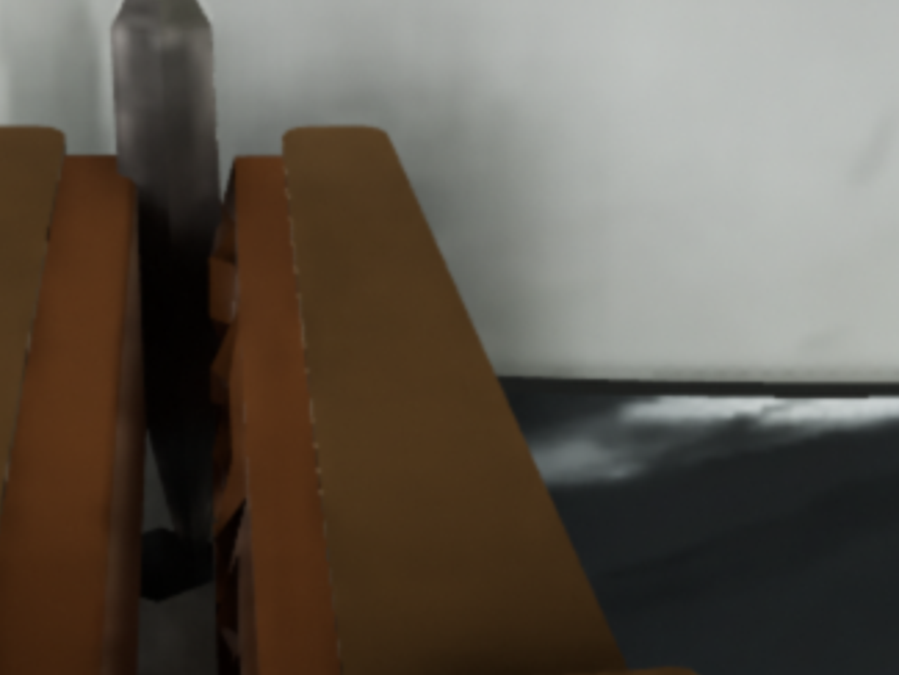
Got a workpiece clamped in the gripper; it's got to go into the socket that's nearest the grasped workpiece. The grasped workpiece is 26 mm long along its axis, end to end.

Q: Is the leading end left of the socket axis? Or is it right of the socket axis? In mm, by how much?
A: Right, 1.6 mm

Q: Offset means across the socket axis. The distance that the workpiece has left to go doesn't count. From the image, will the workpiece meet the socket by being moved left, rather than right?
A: Yes

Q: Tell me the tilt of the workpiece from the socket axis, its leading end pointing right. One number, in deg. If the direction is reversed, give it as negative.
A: 1
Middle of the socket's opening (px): (158, 563)
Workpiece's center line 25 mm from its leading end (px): (162, 18)
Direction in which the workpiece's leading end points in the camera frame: [0.01, 0.96, 0.26]

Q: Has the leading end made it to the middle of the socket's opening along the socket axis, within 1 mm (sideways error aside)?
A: Yes
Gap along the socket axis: 0.6 mm
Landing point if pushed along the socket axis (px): (194, 561)
